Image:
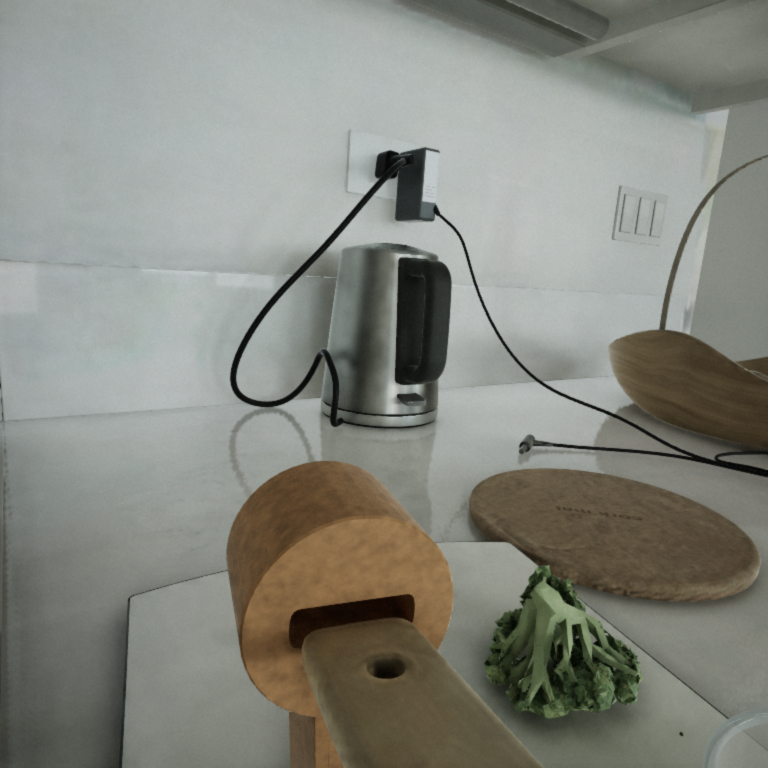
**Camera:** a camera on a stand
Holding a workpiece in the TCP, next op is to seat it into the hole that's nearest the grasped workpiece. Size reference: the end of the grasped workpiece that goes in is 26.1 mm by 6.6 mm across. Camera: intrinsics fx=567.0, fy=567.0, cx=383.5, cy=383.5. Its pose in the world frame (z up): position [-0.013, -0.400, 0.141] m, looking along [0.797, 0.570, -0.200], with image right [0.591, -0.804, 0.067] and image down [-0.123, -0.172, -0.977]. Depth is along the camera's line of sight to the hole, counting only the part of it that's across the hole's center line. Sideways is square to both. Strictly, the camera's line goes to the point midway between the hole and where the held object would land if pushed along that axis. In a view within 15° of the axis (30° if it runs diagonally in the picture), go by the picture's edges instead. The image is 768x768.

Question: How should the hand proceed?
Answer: Swing the workpiece's tail end 5° left and 8° away from the camera, pivoting on its leading end. Move the workpiece 1 mm right and 2 mm towards the camera. Then push it straight in.
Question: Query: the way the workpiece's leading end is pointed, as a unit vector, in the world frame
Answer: [0.54, 0.83, -0.15]
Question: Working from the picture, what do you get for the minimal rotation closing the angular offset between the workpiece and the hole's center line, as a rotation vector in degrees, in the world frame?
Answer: [7, -5, -1]
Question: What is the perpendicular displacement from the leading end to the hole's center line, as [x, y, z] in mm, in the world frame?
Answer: [0.2, -0.1, 2.7]
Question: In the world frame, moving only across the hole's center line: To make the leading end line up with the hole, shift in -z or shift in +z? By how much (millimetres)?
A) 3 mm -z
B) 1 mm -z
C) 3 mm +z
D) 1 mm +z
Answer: C
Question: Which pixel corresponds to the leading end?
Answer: (353, 633)
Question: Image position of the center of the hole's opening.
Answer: (354, 620)
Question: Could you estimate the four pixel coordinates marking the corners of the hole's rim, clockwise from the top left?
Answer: (289, 610), (416, 592), (412, 629), (288, 650)
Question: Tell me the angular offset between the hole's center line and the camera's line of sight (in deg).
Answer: 39
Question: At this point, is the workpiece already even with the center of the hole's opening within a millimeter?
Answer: yes
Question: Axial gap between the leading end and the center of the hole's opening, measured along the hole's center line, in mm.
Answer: 1 mm
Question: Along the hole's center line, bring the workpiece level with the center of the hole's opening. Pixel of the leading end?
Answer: (352, 631)
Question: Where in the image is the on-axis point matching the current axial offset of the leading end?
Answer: (354, 622)
